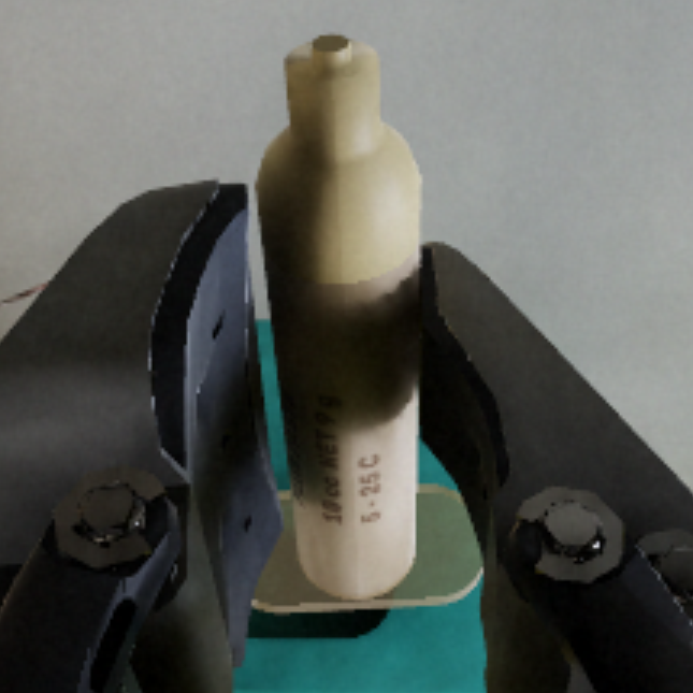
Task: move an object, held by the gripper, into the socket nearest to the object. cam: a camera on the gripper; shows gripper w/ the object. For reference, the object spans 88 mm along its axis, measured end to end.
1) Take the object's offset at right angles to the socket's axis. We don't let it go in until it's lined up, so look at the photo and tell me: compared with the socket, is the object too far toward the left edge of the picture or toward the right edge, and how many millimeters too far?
Toward the right edge, 14 mm
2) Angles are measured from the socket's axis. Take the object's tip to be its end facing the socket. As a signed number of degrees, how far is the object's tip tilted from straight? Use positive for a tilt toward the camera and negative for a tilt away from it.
+2°
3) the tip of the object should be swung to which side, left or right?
left
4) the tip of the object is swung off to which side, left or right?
right
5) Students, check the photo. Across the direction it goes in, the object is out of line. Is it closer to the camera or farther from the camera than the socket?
Farther
